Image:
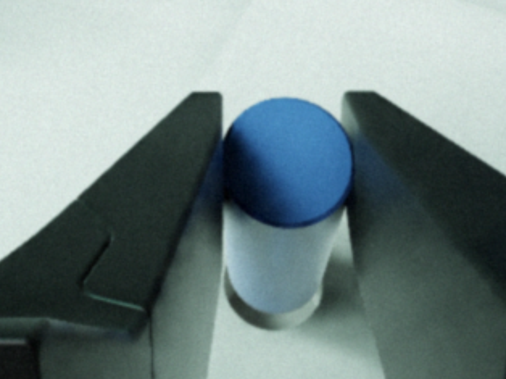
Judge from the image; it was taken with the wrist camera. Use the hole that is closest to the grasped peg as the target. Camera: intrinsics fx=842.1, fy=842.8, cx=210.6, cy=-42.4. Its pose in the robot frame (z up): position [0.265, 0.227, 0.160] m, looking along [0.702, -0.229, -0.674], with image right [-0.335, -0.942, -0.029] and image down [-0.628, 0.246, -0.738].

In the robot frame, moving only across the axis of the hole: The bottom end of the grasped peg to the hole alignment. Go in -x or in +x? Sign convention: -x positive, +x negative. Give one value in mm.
-1.6
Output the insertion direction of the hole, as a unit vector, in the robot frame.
[0.00, 0.00, -1.00]
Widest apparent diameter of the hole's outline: 98 px
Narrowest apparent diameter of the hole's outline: 92 px
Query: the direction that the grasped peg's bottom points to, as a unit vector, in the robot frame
[0.23, -0.09, -0.97]
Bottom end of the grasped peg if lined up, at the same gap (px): x=274, y=254
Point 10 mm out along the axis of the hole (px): x=274, y=251
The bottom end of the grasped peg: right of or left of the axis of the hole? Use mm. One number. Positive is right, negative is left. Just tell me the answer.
0.2
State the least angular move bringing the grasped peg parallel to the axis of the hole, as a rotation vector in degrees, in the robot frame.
[5, 13, 0]
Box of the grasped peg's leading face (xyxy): [227, 215, 323, 314]
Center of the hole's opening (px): x=273, y=281
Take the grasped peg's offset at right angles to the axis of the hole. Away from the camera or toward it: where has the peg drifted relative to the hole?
Toward it
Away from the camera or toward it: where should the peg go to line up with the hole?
Away from it
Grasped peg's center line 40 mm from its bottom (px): x=284, y=184
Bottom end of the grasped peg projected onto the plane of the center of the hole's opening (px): x=274, y=290
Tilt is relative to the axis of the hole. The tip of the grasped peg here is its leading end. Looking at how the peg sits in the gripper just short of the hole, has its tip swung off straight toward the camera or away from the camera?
Its tip has swung 14° away from the camera.
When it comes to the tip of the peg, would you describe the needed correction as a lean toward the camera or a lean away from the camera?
Toward
